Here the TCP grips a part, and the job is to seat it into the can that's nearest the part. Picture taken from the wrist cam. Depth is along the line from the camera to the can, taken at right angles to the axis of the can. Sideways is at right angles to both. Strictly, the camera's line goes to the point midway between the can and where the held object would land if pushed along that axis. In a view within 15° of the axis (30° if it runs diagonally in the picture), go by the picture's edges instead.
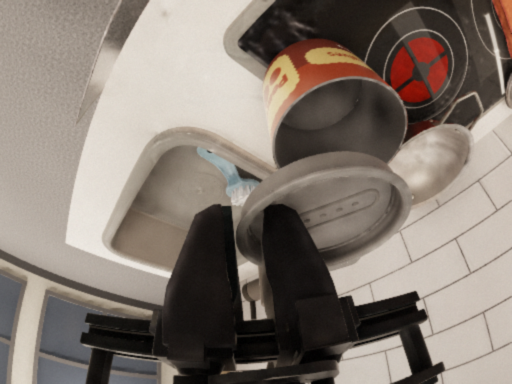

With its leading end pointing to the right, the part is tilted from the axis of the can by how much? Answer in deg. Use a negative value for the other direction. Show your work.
Leading end at [322, 212]
10 mm back along its center line: [328, 234]
If it were straight, that would be at [328, 235]
The difference has a component of 0.4 px to the right
At about 2.75 px/mm, that's 0.4 / 2.75 = 0.1 mm
Its tail end leans asin(0.1 / 10) = 1° that way, so its leading end points to the left
So: -1

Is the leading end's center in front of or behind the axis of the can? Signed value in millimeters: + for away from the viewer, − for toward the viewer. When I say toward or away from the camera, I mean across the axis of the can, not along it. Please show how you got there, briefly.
Leading end at [322, 212], can at [344, 143]
Gap along the axis ≈ 29.3 mm
Pushed straight in, it lands at [306, 159]
Its miss has a component of 1.7 px away from the viewer
Scale that way ≈ 1.58 px/mm
Offset = 1.7 / 1.58 = 1.1 mm
So: 1.1
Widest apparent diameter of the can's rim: 136 px
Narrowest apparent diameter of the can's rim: 102 px
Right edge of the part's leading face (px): [396, 183]
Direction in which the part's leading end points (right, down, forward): [-0.08, -0.75, 0.65]
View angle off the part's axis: 57°
